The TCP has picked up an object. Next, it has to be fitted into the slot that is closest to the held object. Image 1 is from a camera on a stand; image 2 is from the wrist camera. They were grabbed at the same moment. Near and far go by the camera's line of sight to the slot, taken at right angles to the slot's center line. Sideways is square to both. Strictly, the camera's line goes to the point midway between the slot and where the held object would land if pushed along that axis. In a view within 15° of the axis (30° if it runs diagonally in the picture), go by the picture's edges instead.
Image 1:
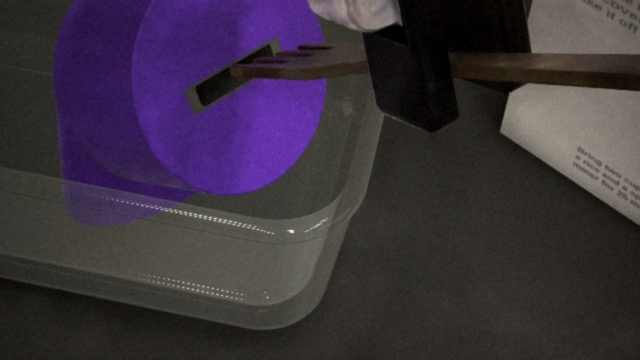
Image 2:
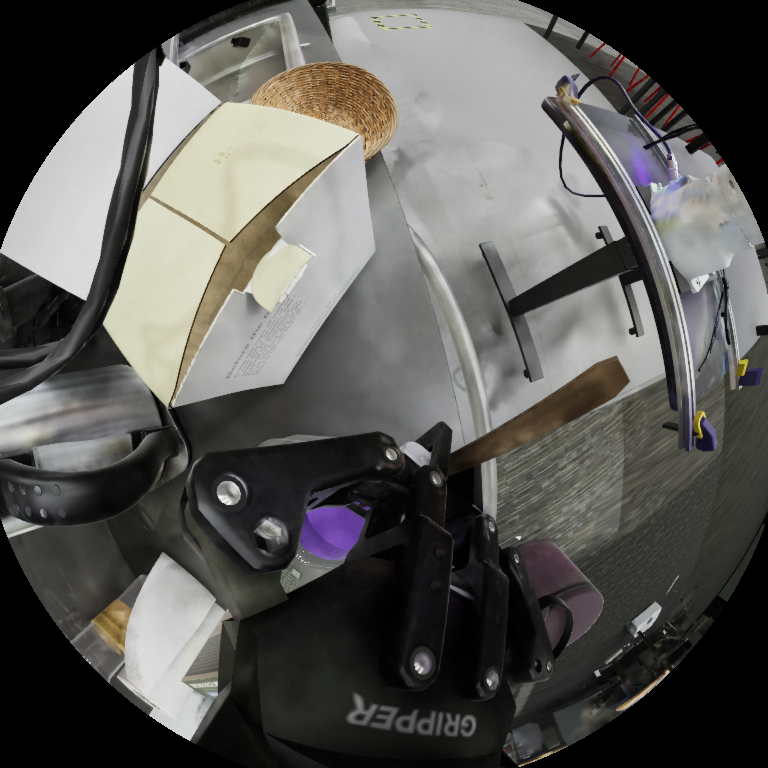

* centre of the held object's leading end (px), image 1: (269, 59)
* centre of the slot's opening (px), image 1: (236, 75)
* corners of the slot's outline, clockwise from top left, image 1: (194, 86), (269, 43), (276, 64), (202, 108)
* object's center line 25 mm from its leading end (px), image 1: (313, 61)
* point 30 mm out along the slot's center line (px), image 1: (304, 78)
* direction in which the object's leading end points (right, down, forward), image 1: [-0.49, -0.09, 0.87]
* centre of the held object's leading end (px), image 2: (357, 501)
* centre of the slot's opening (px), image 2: (350, 505)
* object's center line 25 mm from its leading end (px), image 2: (378, 494)
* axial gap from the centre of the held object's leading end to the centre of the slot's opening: 17 mm
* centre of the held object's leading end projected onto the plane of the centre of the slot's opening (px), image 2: (347, 509)
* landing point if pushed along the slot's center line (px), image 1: (231, 58)
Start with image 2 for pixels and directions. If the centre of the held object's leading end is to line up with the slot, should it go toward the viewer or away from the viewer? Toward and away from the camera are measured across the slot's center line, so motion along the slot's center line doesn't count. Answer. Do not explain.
away
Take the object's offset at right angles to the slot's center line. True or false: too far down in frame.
True
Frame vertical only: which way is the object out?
Toward the bottom
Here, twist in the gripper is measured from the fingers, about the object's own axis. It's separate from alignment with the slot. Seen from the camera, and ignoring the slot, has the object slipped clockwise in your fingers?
Yes
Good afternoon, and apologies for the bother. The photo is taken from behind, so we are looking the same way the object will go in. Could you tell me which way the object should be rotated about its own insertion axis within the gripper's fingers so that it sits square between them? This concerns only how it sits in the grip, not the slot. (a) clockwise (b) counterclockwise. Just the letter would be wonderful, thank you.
b
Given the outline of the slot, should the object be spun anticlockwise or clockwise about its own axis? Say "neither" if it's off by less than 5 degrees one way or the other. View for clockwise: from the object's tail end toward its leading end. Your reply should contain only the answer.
anticlockwise
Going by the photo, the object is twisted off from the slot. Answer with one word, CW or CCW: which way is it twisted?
CW
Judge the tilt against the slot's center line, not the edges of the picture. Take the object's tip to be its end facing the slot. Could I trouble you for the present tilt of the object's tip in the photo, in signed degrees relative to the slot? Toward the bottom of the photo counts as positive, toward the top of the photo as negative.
-11°
